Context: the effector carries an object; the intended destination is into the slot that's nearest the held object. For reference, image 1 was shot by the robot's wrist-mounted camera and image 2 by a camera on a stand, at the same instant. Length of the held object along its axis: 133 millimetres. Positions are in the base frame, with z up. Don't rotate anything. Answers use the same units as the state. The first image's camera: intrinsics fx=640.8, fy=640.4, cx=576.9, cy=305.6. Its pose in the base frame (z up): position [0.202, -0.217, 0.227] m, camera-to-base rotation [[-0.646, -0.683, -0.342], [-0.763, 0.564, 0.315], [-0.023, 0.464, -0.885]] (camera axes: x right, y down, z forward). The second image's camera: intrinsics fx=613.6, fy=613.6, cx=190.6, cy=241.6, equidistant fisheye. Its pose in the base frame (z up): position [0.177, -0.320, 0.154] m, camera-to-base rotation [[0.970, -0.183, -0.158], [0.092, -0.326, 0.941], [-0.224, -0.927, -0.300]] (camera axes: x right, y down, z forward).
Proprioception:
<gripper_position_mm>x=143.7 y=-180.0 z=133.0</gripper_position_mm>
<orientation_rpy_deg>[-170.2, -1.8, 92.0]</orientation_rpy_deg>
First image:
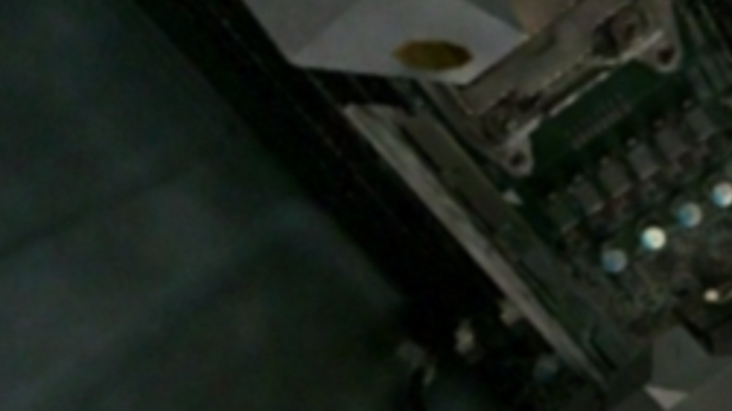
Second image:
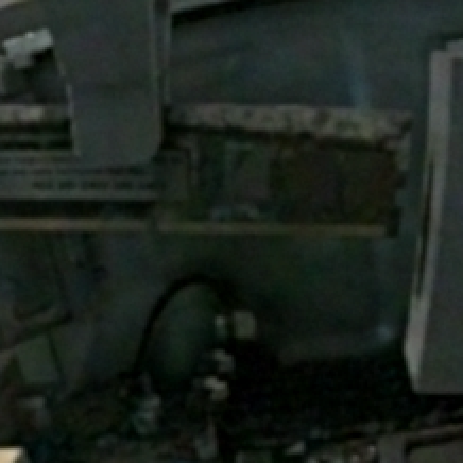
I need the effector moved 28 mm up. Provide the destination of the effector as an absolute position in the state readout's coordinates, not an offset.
x=143.7 y=-180.0 z=161.0
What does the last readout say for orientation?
[-170.2, -1.8, 92.0]
